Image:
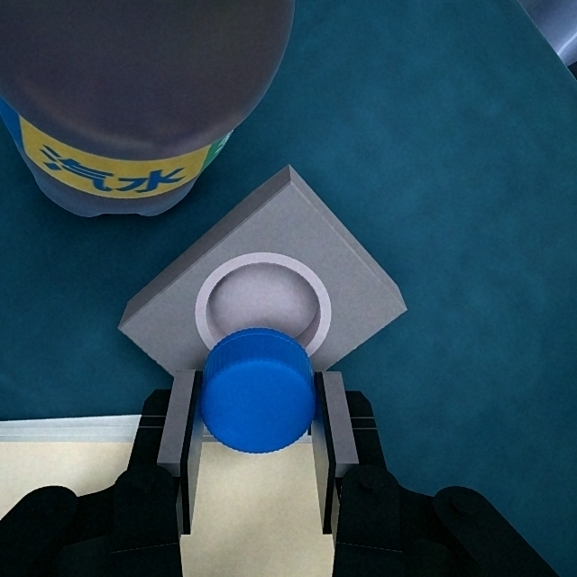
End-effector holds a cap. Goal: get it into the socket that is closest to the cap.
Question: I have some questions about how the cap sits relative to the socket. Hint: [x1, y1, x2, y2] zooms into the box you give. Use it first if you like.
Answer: [90, 230, 380, 520]
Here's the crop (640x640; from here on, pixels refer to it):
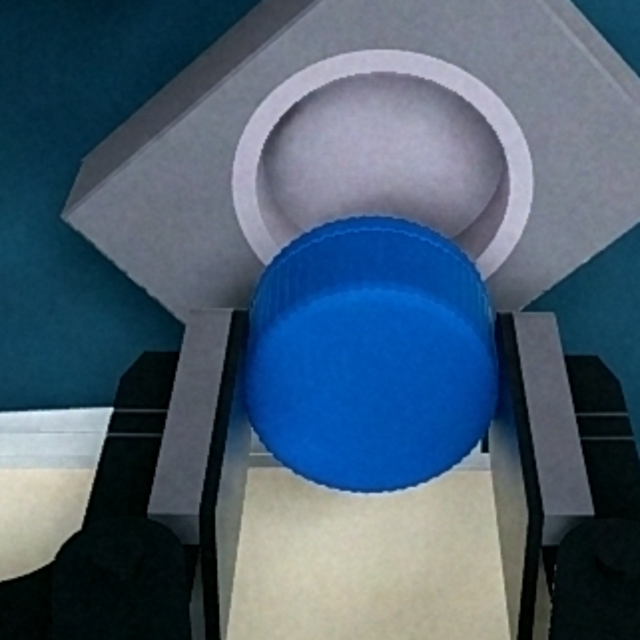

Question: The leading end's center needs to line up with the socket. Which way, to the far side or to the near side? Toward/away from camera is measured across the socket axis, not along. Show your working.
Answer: Leading end at [370, 320], socket at [383, 188]
Gap along the axis ≈ 4.0 mm
Pushed straight in, it lands at [371, 303]
Its miss has a component of 115.1 px to the far side
Scale that way ≈ 6.76 px/mm
Offset = 115.1 / 6.76 = 17.0 mm
Answer: near side

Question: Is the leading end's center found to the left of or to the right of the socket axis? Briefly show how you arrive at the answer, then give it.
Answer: Leading end at [370, 320], socket at [383, 188]
Gap along the axis ≈ 4.0 mm
Pushed straight in, it lands at [371, 303]
Its miss has a component of 10.1 px left
Scale that way ≈ 7.83 px/mm
Offset = 10.1 / 7.83 = 1.3 mm
Answer: left

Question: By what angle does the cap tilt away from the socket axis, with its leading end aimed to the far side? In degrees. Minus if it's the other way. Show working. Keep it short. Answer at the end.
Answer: If it were straight, the cap would be seen about 33° from end-on
It's seen about 33° from end-on
Its tail end leans 33 - 33 = 0°
Answer: 0

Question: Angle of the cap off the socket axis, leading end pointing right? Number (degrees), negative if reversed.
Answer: -1
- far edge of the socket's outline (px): [381, 296]
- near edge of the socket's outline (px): [385, 71]
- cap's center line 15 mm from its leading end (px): [372, 389]
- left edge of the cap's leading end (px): [249, 320]
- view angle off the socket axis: 28°
